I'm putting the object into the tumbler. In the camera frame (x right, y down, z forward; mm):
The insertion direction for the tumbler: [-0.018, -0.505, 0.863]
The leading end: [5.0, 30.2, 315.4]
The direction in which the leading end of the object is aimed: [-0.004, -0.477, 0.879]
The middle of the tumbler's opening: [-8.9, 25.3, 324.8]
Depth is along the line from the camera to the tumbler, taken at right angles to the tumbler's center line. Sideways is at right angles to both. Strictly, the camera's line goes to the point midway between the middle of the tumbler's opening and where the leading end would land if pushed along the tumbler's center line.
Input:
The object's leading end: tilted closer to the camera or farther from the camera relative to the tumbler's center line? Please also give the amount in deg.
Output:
farther, 2°

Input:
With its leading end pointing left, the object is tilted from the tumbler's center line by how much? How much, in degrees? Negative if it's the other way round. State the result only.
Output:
-1

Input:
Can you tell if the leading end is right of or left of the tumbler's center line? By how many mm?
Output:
right, 13.7 mm
